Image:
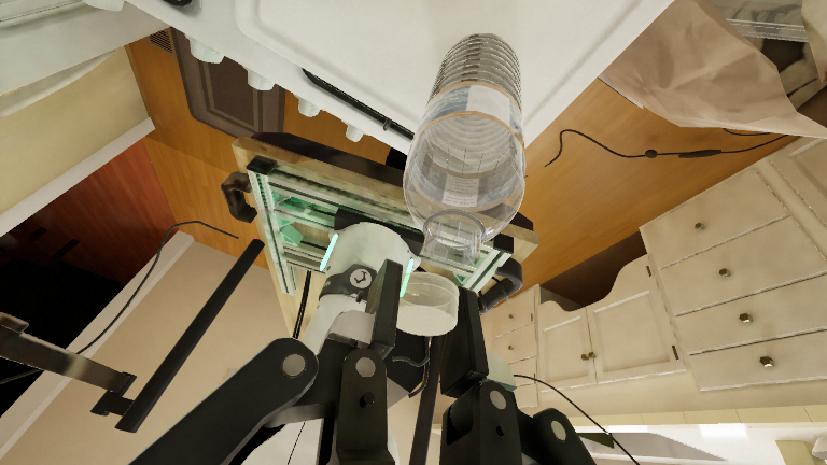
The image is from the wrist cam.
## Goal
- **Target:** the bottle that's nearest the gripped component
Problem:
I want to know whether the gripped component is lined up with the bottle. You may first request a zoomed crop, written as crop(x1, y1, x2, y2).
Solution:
crop(320, 200, 490, 370)
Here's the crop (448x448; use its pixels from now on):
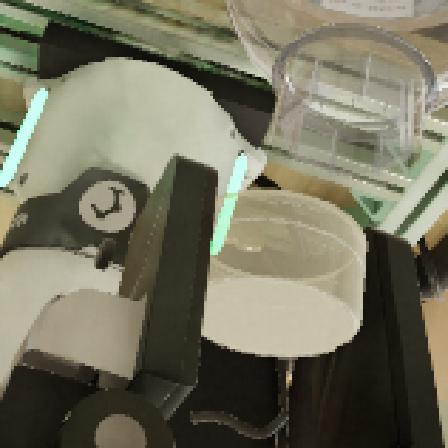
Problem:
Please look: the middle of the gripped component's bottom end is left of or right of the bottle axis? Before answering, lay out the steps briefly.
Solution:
Leading end at (276, 239), bottle at (345, 139)
Gap along the axis ≈ 17.5 mm
Pushed straight on, it lands at (294, 149)
Its miss has a component of 47.5 px left
Scale that way ≈ 6.07 px/mm
Offset = 47.5 / 6.07 = 7.8 mm
Final answer: left
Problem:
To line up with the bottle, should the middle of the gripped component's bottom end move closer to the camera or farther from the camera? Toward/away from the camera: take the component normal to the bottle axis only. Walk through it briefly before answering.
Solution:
Leading end at (276, 239), bottle at (345, 139)
Gap along the axis ≈ 17.5 mm
Pushed straight on, it lands at (294, 149)
Its miss has a component of 19.5 px farther from the camera
Scale that way ≈ 3.61 px/mm
Offset = 19.5 / 3.61 = 5.4 mm
Final answer: closer
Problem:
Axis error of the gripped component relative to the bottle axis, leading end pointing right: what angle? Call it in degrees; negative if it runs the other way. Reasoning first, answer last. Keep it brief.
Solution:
Leading end at (276, 239)
10 mm back along its center line: (269, 299)
If it were straight, that would be at (263, 299)
The difference has a component of 6.1 px right
At about 6.87 px/mm, that's 6.1 / 6.87 = 0.9 mm
Its back end leans asin(0.9 / 10) = 5° that way, so its leading end points left
Final answer: -5
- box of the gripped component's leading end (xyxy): [187, 188, 366, 283]
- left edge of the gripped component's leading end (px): (187, 228)
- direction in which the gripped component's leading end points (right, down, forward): [0.12, -0.74, 0.66]
